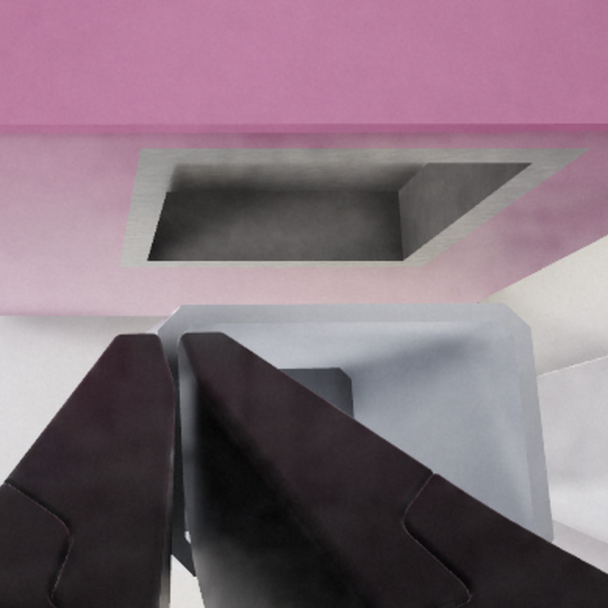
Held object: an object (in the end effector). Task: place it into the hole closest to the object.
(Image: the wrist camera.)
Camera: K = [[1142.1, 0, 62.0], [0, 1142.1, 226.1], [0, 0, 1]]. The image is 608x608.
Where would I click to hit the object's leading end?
(276, 335)

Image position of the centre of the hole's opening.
(307, 220)

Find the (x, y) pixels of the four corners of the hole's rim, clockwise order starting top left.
(174, 163), (532, 162), (403, 260), (146, 260)

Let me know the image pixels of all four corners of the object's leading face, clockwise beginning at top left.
(100, 358), (166, 304), (519, 302), (350, 355)

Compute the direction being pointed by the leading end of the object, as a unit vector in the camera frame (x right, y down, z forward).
[-0.02, -0.98, 0.22]

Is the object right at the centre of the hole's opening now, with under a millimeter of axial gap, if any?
No

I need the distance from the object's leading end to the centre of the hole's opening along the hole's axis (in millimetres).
15.6

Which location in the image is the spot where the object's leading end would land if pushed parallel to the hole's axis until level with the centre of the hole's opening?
(270, 204)

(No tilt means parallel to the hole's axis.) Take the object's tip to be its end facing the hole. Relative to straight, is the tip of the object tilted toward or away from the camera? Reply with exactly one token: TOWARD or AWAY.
TOWARD

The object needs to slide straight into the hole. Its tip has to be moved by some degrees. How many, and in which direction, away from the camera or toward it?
2 degrees, away from the camera.

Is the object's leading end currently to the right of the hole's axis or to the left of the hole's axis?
Left

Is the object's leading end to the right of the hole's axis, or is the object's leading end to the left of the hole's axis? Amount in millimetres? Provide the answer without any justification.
4.3 mm left

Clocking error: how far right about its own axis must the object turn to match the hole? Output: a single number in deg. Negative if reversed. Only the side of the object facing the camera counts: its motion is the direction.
-6

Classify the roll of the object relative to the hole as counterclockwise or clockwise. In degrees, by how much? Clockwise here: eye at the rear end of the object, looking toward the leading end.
6 degrees clockwise

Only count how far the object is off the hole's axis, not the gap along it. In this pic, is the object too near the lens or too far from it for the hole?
Too near

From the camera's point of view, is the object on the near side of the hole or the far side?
The near side.
